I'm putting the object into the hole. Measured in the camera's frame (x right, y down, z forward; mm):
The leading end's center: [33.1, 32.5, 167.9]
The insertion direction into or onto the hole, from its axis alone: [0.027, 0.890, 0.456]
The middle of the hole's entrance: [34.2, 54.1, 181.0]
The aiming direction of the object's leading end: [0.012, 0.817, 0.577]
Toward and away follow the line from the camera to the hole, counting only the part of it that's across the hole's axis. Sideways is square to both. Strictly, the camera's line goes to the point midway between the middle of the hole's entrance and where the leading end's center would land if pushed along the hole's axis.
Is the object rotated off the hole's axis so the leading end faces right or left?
Left
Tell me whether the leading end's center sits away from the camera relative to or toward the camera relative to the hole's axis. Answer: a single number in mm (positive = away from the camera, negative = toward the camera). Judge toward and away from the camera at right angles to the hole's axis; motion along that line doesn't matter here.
-2
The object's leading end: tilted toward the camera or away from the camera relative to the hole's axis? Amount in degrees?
8 deg away
